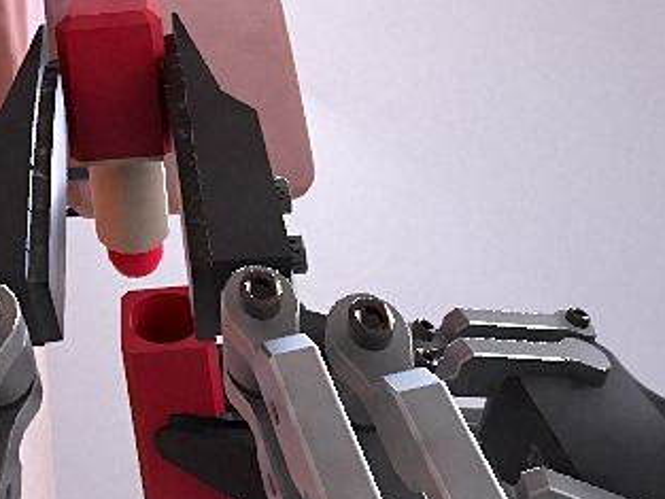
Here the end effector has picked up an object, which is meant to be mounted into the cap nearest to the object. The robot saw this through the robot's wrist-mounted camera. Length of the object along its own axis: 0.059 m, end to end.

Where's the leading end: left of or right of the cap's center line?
left
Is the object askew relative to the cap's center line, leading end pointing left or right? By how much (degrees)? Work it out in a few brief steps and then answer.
Leading end at [137, 271]
50 mm back along its center line: [112, 45]
If it were straight, that would be at [104, 47]
The difference has a component of 7.4 px right
At about 4.95 px/mm, that's 7.4 / 4.95 = 1.5 mm
Its tail end leans asin(1.5 / 50) = 2° that way, so its leading end points left
=> 2° left
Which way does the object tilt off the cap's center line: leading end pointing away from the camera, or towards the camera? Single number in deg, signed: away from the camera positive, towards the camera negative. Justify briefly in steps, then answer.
Leading end at [137, 271]
50 mm back along its center line: [112, 45]
If it were straight, that would be at [104, 47]
The difference has a component of 1.2 px away from the camera
At about 1.74 px/mm, that's 1.2 / 1.74 = 0.7 mm
Its tail end leans asin(0.7 / 50) = 1° that way, so its leading end points towards the camera
=> -1
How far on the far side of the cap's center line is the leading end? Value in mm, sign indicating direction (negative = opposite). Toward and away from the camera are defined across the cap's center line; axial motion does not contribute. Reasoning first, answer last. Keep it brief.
Leading end at [137, 271], cap at [165, 317]
Gap along the axis ≈ 18.8 mm
Pushed straight in, it lands at [149, 349]
Its miss has a component of 30.6 px towards the camera
Scale that way ≈ 3.23 px/mm
Offset = 30.6 / 3.23 = 9.5 mm
=> -9.5
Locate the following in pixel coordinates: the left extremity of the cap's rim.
[128, 321]
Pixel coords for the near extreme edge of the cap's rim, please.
[170, 343]
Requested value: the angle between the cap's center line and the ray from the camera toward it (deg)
52
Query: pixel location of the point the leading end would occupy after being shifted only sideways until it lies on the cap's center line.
[155, 241]
